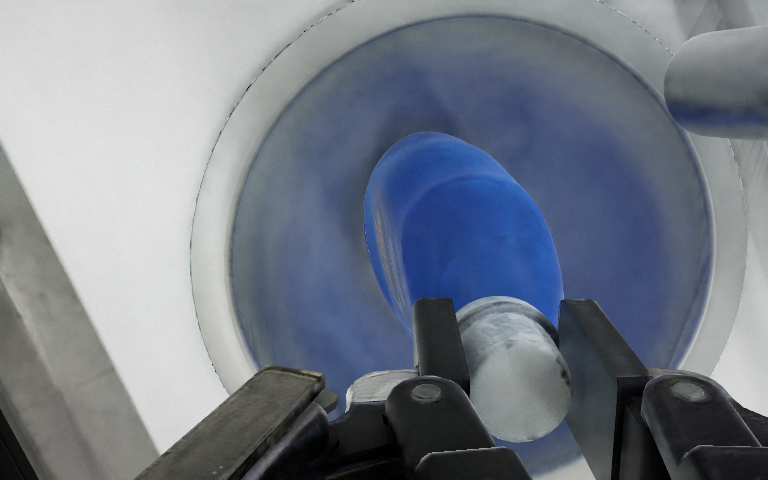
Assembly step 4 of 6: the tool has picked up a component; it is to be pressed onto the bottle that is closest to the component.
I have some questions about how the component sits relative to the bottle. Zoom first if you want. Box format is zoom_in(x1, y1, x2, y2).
zoom_in(370, 210, 610, 450)
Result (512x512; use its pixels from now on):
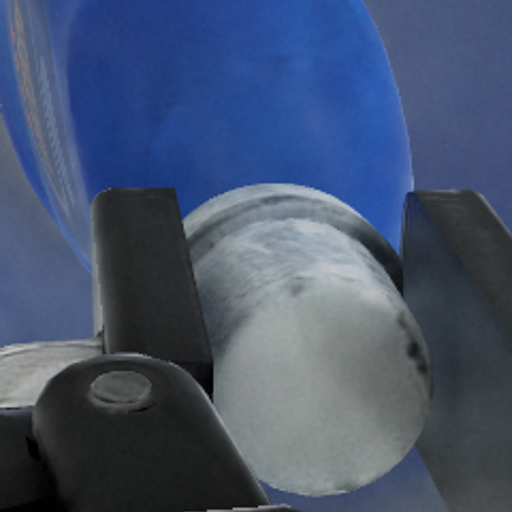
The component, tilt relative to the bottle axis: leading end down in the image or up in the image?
Down
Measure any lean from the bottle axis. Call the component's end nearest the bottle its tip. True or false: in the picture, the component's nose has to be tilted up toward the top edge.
True
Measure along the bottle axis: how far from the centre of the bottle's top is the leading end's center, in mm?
28 mm
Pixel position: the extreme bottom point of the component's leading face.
[268, 439]
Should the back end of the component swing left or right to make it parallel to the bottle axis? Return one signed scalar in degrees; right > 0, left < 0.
1.8
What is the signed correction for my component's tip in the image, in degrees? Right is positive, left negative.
-1.8°
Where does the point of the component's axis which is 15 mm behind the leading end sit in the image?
[300, 356]
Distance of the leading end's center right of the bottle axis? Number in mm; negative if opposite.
-7
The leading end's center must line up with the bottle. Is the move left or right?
Right
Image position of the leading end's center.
[270, 311]
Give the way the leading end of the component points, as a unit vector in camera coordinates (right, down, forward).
[-0.05, -0.13, 0.99]
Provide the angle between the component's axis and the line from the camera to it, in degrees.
18.2
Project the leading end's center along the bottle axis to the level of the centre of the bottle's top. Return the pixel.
[217, 233]
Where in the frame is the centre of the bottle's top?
[281, 226]
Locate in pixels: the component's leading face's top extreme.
[272, 181]
